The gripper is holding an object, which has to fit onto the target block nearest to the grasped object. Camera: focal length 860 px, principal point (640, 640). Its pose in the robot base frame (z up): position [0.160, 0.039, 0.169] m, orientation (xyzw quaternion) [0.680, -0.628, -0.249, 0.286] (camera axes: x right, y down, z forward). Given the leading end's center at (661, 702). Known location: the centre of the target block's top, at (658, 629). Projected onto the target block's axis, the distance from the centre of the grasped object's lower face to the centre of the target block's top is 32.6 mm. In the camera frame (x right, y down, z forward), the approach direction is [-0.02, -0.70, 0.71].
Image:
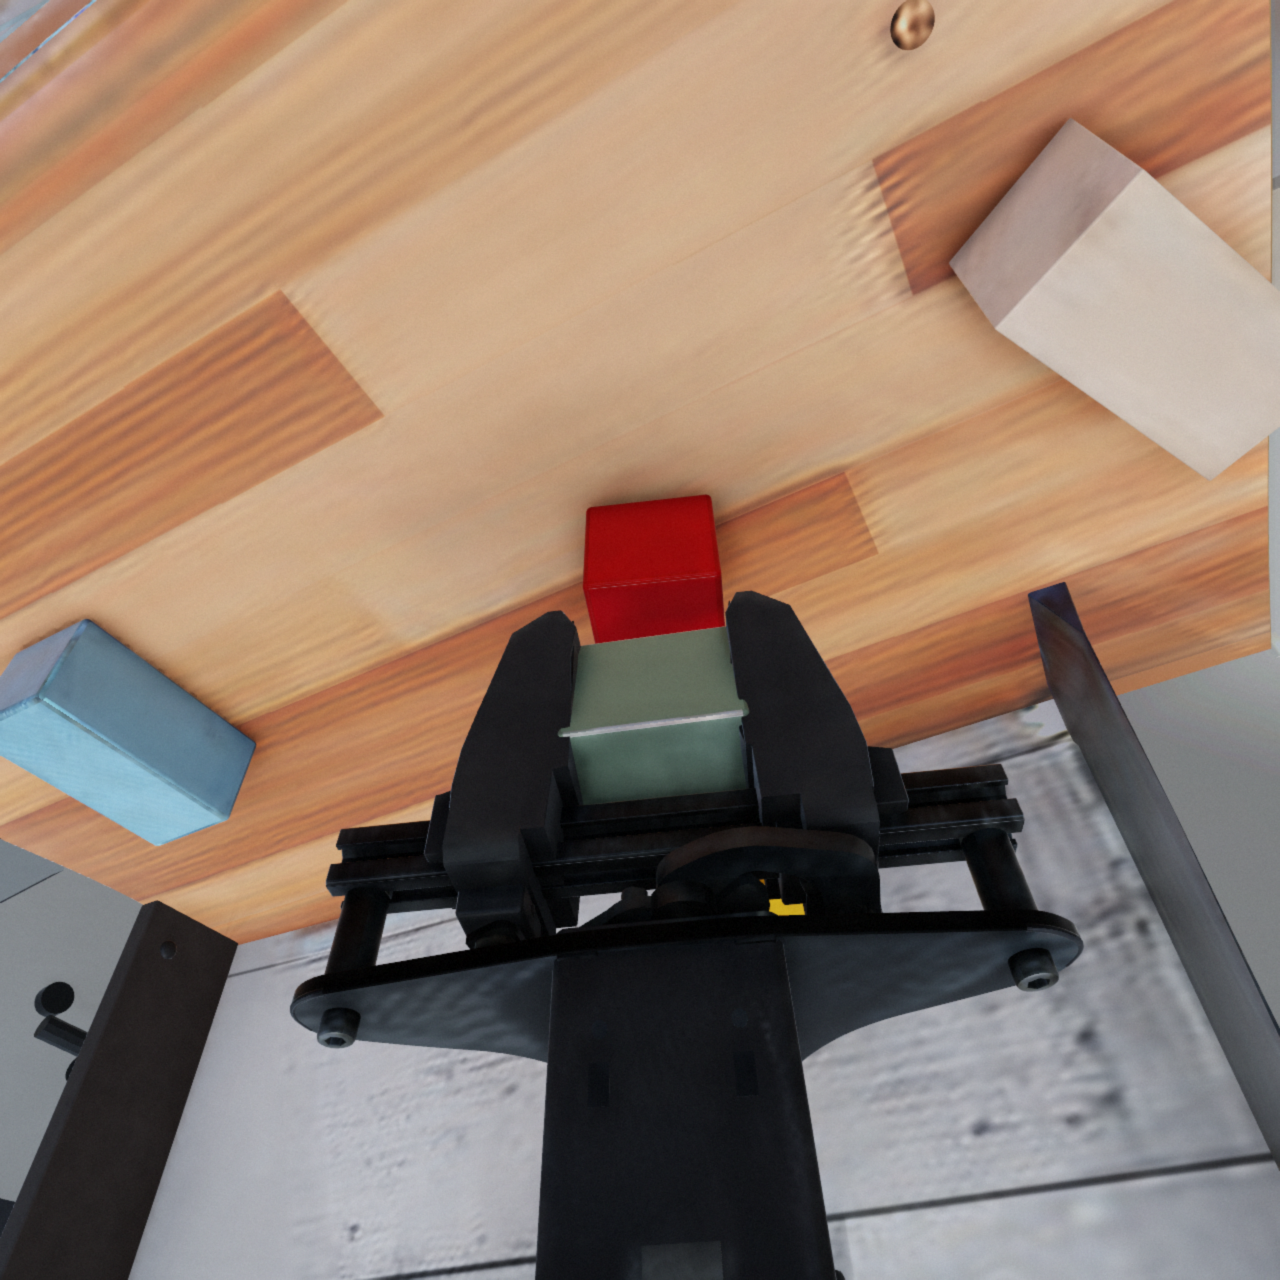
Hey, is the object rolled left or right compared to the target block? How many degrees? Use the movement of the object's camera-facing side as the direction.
left, 2°
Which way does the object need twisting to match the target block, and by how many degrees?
Clockwise, 2°
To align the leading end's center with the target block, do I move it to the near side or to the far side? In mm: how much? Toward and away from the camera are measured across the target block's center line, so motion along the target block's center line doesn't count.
far side, 12.3 mm
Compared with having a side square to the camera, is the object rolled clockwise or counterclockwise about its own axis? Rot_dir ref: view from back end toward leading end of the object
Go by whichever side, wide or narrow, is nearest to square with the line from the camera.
counterclockwise
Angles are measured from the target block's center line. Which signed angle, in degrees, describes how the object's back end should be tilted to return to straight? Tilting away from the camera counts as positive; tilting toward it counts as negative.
+16°
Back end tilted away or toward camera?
toward
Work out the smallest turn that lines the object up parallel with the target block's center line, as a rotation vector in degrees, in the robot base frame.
[3, -16, 0]
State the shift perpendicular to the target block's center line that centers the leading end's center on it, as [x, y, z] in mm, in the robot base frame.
[-12.2, -1.8, 0.0]
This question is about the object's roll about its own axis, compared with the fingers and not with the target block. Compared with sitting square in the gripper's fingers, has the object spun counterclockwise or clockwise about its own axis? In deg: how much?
counterclockwise, 1°
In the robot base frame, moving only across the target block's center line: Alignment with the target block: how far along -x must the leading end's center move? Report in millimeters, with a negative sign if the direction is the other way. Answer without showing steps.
+12.2
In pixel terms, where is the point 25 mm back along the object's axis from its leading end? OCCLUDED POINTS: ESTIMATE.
(665, 785)
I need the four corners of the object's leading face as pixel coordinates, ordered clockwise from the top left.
(570, 645), (731, 623), (746, 755), (598, 773)
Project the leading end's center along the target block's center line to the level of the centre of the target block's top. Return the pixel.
(656, 588)
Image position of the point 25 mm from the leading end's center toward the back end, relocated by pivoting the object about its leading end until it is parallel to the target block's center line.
(667, 815)
